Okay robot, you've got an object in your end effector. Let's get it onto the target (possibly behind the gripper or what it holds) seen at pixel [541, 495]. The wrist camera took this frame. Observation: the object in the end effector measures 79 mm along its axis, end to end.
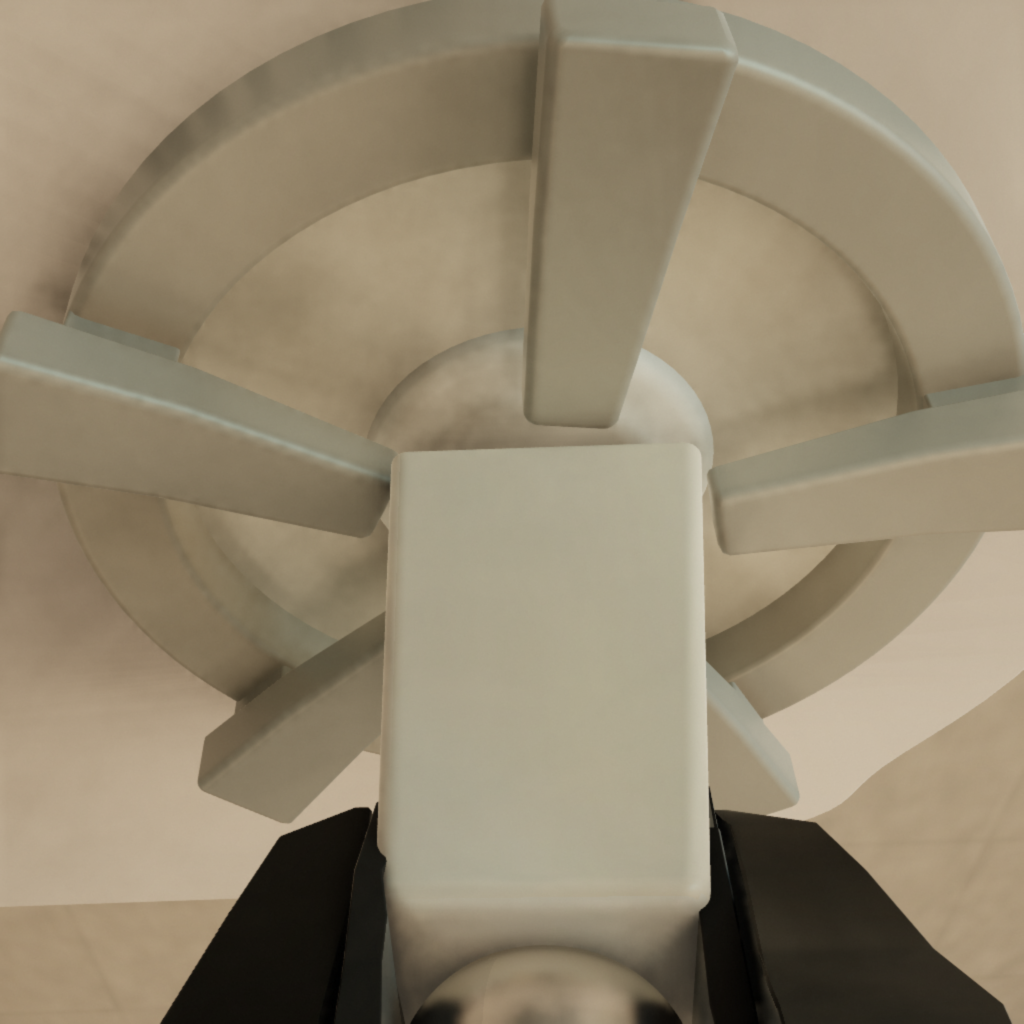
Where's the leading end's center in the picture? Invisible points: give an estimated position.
(551, 564)

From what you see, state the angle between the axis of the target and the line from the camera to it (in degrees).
44 degrees

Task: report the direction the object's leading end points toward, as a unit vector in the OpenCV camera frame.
[0.03, -0.61, 0.79]

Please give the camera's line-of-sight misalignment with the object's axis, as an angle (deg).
40 degrees

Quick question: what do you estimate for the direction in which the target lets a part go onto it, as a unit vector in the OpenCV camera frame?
[-0.04, -0.70, 0.72]

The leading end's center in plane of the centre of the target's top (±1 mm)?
no

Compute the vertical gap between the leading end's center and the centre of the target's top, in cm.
1.73 cm

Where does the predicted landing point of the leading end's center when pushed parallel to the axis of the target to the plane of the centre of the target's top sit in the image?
(543, 471)

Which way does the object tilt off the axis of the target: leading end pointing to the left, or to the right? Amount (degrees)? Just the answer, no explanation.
right, 3 degrees

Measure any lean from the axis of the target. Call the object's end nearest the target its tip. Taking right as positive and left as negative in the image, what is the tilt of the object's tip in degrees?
3°

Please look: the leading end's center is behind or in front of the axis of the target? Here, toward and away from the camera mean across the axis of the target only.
in front

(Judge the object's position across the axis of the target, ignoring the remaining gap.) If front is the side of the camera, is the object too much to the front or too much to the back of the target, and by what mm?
Too much to the front, 4.5 mm.

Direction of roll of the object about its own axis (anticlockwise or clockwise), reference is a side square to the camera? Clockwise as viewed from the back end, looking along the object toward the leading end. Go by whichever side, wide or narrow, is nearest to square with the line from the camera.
anticlockwise

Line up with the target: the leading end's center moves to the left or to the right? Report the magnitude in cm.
left, 0.05 cm

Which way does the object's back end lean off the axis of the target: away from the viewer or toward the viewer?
toward

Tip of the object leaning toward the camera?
No

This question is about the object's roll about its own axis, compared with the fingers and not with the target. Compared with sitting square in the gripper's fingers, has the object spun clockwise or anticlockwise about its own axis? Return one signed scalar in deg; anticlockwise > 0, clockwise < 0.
1
